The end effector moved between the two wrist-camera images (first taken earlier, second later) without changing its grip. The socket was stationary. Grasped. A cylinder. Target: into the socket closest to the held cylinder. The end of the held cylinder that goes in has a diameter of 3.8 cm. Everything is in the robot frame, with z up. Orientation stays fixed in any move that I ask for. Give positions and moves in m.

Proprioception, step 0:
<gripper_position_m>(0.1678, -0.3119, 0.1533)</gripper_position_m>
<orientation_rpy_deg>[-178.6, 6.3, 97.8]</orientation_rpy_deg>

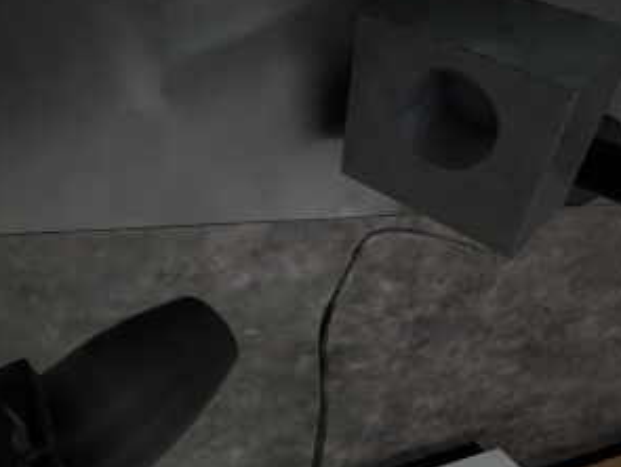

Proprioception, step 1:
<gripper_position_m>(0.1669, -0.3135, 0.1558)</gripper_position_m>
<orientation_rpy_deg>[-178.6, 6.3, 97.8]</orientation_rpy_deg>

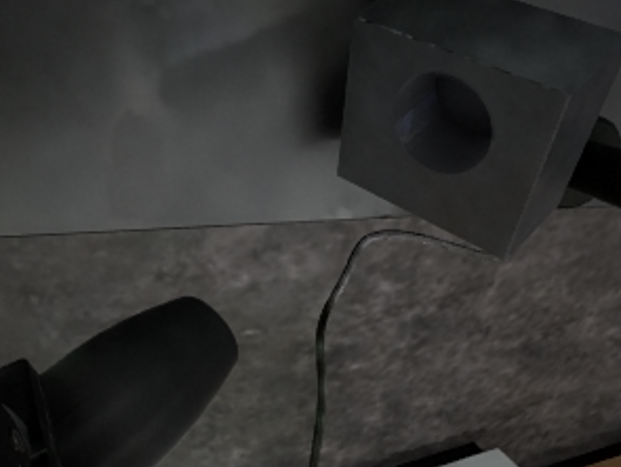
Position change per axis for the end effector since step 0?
(-0.0009, -0.0016, 0.0025)
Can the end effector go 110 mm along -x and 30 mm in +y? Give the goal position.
(0.0569, -0.2835, 0.1558)
